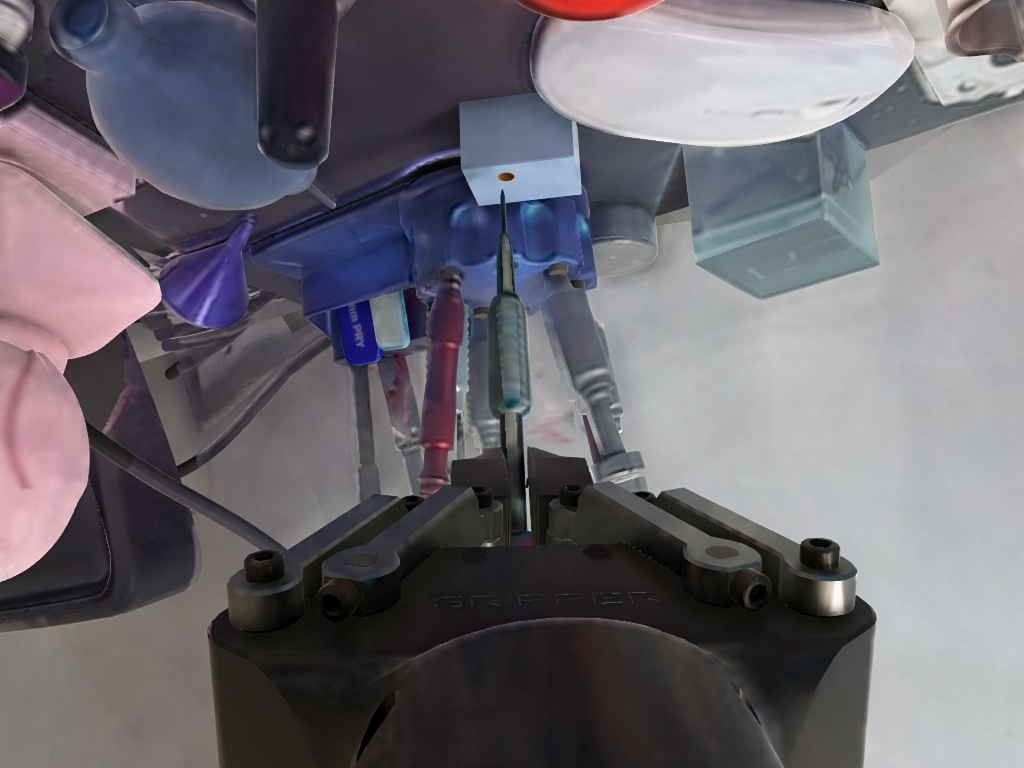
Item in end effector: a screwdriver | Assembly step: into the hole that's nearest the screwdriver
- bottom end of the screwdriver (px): (502, 190)
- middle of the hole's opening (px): (506, 176)
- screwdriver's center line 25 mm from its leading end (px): (505, 253)
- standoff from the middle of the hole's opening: 9 mm
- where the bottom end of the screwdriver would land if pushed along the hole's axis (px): (501, 164)

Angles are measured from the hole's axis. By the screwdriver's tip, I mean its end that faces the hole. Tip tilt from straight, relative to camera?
15° away from the camera.

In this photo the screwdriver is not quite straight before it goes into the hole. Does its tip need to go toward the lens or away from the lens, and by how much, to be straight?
Toward the lens, 15°

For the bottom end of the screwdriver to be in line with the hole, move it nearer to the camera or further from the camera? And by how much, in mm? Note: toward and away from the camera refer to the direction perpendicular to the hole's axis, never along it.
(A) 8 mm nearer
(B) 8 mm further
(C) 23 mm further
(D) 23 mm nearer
B

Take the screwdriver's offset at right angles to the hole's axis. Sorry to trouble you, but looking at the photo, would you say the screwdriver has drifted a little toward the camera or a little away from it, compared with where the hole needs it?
toward

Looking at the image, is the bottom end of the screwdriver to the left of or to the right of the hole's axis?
left

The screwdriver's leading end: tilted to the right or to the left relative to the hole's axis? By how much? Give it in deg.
0°
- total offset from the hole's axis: 9 mm
